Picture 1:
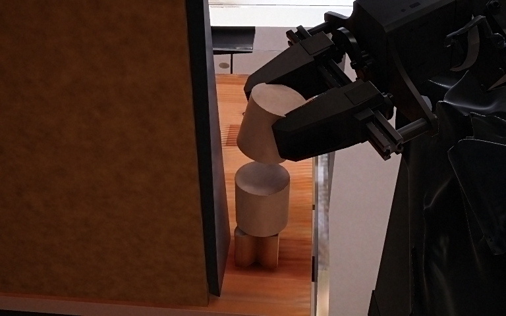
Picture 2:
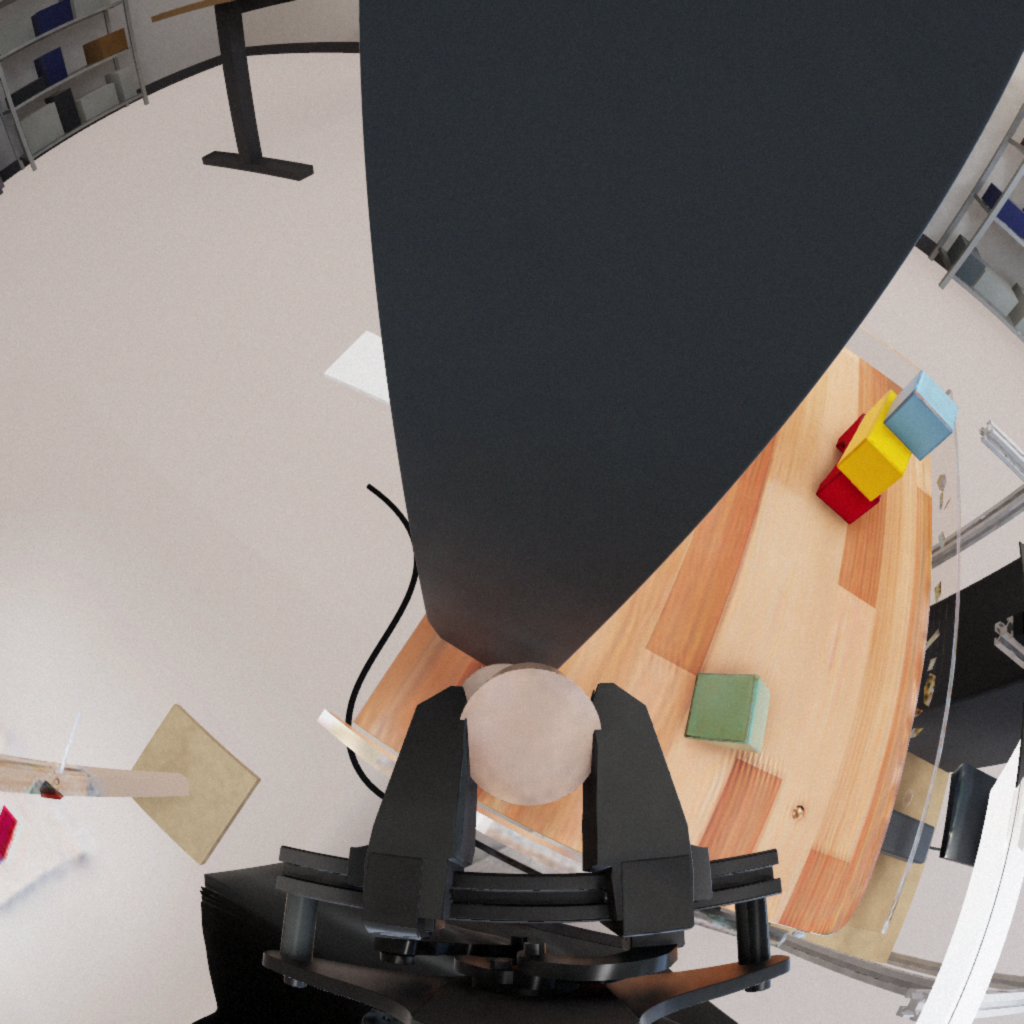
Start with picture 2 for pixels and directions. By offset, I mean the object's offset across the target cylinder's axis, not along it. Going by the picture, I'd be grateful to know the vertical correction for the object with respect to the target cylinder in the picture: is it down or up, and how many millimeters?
Up, 2.5 mm
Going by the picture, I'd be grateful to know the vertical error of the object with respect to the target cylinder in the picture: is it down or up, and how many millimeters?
Down, 2.5 mm
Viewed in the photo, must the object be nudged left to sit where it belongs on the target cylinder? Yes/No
Yes
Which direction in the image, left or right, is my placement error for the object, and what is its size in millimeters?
Right, 5.0 mm
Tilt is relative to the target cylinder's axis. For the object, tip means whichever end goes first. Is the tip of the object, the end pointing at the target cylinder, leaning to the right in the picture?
Yes
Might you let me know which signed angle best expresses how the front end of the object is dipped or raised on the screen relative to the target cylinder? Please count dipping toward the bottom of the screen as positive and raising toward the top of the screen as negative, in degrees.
-12.8°
